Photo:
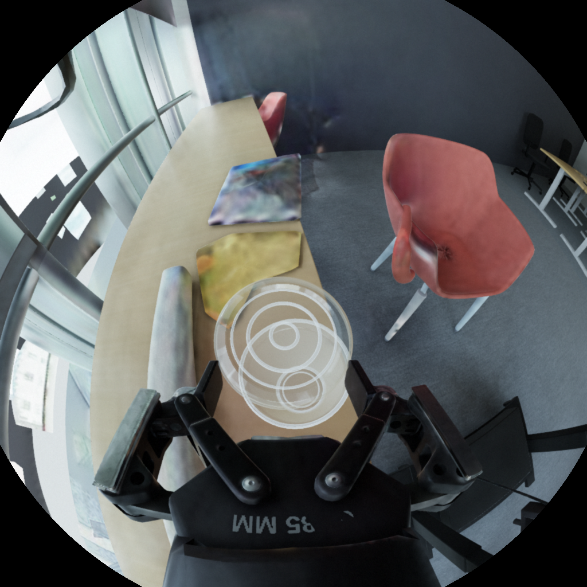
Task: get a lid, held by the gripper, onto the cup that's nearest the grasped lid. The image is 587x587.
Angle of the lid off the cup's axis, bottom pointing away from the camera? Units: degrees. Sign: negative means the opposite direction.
+4

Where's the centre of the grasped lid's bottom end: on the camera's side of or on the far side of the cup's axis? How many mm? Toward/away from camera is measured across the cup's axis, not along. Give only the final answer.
far side, 17.0 mm

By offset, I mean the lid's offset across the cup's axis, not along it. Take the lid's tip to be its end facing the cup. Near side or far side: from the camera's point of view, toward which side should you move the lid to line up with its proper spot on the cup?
Near side

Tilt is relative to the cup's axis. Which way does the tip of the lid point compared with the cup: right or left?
Left

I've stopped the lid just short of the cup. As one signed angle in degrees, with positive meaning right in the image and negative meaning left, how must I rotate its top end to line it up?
-9°
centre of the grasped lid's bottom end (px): (283, 339)
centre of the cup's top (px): (294, 370)
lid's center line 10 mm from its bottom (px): (284, 334)
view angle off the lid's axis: 19°
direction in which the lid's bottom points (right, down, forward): [-0.09, 0.50, 0.86]

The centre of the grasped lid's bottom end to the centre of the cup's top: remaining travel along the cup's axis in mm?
Can't tell exactly from nearly end-on: roughly 25 to 44 mm. A look from the side would help.
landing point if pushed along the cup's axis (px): (288, 351)
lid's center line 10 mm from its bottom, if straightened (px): (282, 334)
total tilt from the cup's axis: 10°
